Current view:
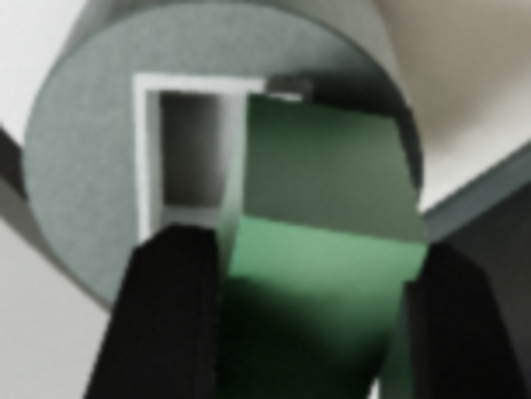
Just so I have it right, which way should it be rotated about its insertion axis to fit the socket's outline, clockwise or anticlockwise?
Anticlockwise
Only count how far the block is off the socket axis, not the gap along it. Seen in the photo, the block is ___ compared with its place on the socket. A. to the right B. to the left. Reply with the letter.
A
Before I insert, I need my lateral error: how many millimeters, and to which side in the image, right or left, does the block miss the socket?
13.8 mm, right
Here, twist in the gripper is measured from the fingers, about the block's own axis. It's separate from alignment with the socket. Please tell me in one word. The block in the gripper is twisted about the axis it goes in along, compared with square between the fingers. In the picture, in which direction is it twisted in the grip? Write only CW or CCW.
CW
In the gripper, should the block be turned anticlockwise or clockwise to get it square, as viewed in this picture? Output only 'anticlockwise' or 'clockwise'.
anticlockwise
